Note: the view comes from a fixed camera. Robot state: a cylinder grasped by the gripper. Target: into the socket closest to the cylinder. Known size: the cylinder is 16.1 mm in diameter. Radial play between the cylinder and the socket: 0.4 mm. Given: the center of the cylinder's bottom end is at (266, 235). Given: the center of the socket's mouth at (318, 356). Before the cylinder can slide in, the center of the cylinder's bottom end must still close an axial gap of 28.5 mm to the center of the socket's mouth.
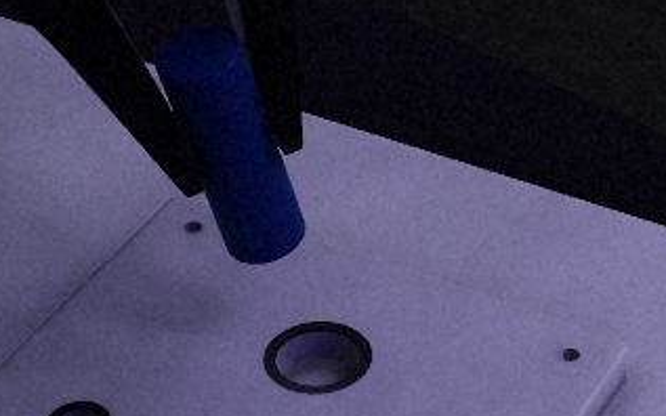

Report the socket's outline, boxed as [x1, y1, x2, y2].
[275, 329, 360, 385]
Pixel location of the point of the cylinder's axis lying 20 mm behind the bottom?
(239, 164)
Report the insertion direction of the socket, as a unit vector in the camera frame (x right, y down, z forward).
[-0.03, 0.78, 0.62]
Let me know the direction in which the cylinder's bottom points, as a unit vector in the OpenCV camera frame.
[0.15, 0.69, 0.71]
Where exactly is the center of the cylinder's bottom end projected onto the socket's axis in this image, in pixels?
(310, 248)
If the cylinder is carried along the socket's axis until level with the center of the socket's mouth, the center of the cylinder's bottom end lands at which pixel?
(275, 343)
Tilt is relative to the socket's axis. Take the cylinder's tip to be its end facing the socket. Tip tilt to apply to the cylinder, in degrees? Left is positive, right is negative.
+11°
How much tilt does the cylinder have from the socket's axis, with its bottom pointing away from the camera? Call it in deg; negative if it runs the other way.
+6
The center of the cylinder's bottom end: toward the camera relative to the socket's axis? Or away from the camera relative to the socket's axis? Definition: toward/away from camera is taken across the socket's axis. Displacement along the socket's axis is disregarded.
Away
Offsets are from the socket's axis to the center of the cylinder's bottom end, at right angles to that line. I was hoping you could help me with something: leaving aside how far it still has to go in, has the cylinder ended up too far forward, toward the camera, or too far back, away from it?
back
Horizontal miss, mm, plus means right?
-8.4 mm
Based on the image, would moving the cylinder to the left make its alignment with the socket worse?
Yes
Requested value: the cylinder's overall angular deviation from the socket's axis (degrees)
13
